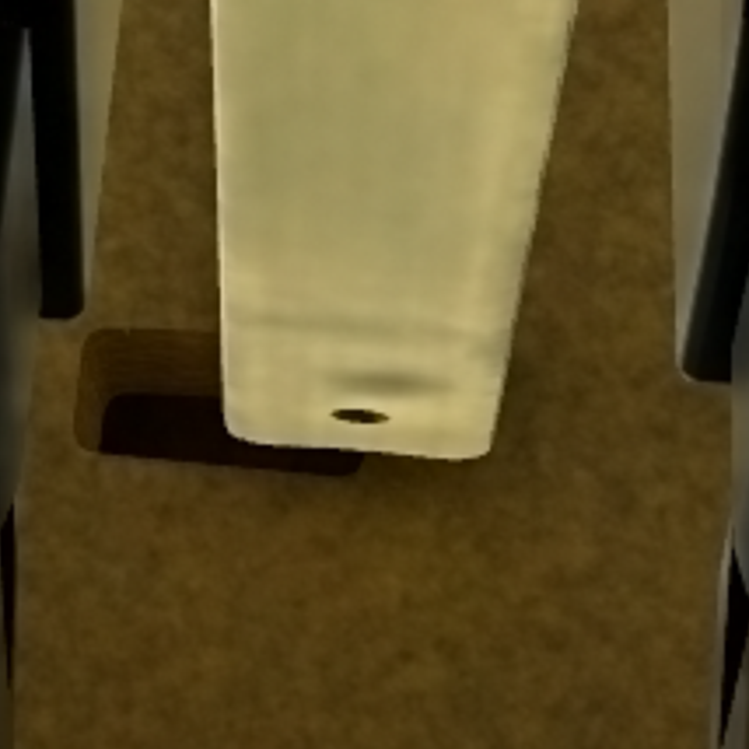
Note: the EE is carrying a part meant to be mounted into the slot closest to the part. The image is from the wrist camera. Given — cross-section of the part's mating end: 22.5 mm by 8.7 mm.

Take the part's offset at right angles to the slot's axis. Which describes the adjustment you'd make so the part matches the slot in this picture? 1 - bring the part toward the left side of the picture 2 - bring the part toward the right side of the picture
1
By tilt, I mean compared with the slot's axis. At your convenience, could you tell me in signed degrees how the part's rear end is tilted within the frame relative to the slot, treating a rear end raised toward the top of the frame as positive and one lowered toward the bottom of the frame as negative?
+4.4°
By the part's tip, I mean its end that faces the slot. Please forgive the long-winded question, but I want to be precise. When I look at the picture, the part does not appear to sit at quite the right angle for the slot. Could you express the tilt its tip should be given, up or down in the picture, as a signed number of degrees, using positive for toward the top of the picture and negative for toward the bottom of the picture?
+4.4°
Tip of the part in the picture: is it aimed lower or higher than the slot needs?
lower
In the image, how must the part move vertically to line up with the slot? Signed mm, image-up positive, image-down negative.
+1 mm
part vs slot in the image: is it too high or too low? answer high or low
low
